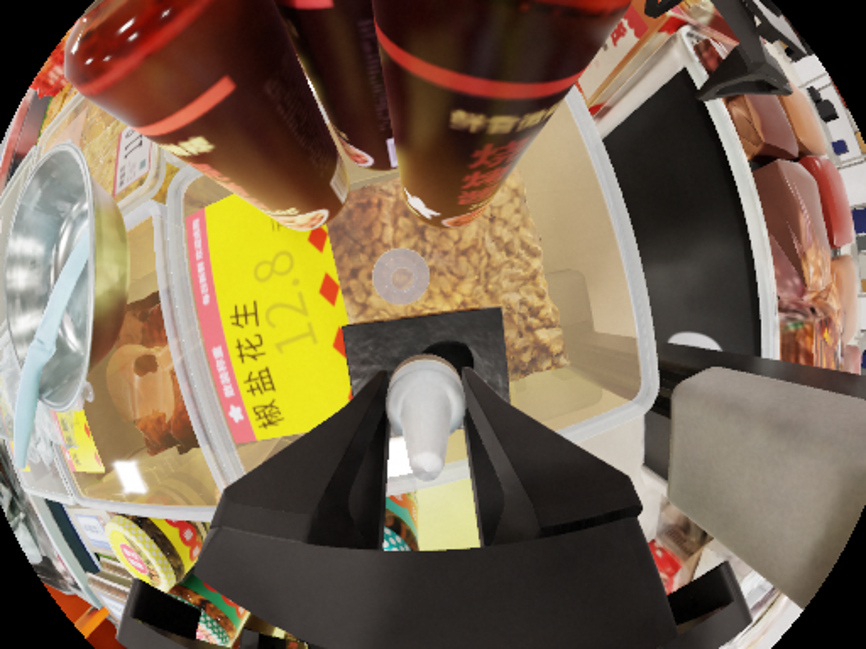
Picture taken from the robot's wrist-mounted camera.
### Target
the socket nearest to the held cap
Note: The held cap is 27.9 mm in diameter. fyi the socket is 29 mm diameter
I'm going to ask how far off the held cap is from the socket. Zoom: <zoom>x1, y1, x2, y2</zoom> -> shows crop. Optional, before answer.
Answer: <zoom>350, 320, 560, 530</zoom>
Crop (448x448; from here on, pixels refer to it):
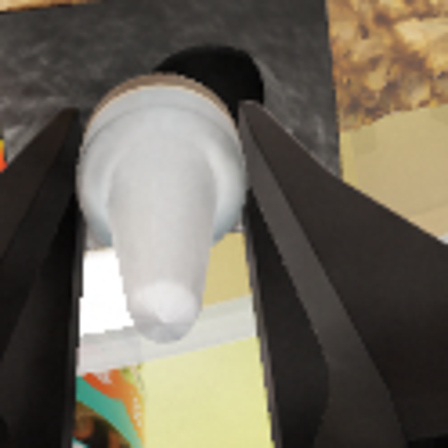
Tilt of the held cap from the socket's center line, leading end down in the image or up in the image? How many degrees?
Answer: up, 4°
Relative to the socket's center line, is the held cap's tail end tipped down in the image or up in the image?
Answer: down
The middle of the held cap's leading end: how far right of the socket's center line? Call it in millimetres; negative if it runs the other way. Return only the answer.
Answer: -9.3
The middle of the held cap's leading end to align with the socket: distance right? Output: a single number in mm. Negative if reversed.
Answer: +9.3
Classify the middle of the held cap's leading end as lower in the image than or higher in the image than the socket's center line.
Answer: lower
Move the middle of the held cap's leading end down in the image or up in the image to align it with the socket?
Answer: up
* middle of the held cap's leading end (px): (160, 146)
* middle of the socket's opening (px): (210, 121)
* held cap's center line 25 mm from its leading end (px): (162, 199)
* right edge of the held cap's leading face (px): (237, 145)
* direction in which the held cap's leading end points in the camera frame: [-0.03, -0.12, 0.99]
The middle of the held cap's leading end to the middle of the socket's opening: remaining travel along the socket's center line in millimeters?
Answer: Can't tell exactly from nearly end-on: roughly 0 to 14 mm. A side view would help.
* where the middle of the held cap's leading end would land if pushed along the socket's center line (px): (160, 142)
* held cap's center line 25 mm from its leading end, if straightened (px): (163, 188)
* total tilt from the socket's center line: 4°
